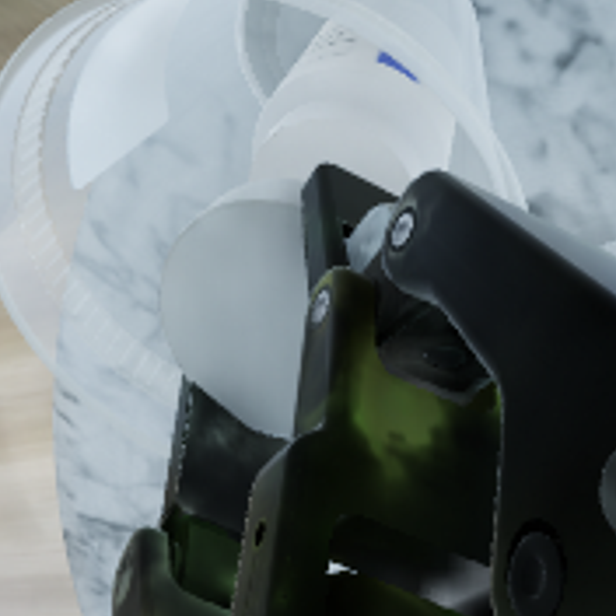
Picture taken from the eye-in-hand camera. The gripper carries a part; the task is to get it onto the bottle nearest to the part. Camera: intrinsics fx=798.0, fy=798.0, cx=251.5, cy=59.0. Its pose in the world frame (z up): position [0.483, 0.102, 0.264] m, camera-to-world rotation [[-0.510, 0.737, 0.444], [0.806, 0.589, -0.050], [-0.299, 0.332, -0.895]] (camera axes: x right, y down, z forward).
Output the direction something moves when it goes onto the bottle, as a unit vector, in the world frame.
[0.00, 0.00, -1.00]
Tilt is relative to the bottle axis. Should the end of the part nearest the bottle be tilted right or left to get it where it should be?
left
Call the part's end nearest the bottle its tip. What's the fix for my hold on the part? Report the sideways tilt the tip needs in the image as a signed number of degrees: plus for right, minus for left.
-6°
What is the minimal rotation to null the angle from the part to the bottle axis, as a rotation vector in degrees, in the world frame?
[-8, 6, 0]
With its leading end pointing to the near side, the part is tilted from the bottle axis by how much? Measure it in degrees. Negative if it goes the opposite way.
-8
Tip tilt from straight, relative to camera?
8° away from the camera.
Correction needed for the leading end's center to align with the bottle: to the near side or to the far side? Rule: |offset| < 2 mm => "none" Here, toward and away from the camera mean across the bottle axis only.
none
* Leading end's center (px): (292, 292)
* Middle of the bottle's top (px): (330, 197)
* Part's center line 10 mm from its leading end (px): (276, 315)
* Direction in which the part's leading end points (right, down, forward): [0.36, -0.17, 0.92]
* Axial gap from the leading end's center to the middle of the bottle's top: 36.9 mm
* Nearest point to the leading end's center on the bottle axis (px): (290, 288)
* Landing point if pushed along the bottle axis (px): (331, 200)
